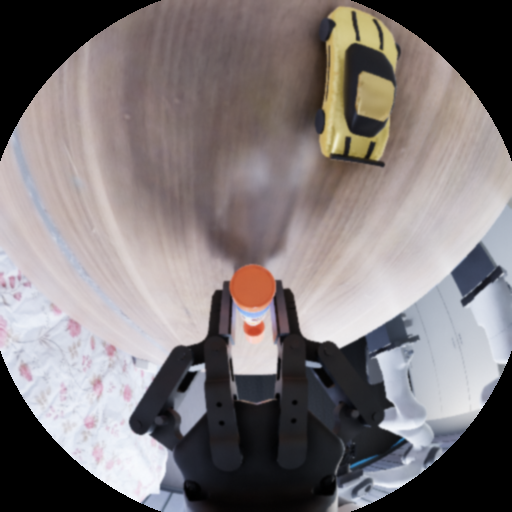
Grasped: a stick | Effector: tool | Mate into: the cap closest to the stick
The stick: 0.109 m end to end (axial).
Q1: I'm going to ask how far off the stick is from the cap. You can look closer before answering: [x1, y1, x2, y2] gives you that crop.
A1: [190, 250, 290, 350]
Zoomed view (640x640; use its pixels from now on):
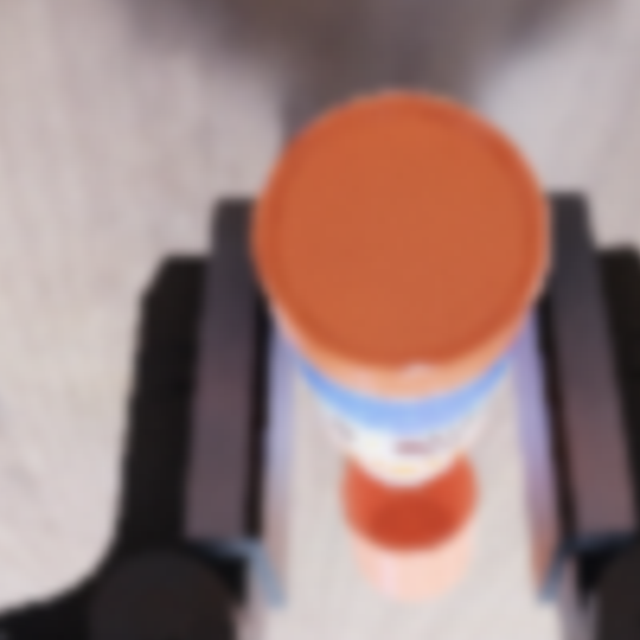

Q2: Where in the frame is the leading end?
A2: (403, 422)

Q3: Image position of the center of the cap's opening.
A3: (409, 490)

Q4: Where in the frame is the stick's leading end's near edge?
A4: (407, 483)

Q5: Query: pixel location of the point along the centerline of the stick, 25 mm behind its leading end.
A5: (403, 398)

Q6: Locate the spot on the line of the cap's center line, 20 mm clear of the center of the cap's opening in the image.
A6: (406, 451)

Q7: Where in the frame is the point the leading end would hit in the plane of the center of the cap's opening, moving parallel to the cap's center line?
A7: (407, 470)

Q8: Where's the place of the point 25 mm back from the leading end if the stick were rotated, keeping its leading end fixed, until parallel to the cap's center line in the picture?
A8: (399, 358)

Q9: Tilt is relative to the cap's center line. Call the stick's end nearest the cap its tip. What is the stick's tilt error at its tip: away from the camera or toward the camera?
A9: The tip is off by 14.3° away from the camera.

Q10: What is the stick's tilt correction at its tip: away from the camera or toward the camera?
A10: The tip needs 14.3° toward the camera.

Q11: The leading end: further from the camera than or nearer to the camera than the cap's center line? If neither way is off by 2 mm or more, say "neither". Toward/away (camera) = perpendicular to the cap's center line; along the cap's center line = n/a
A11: further
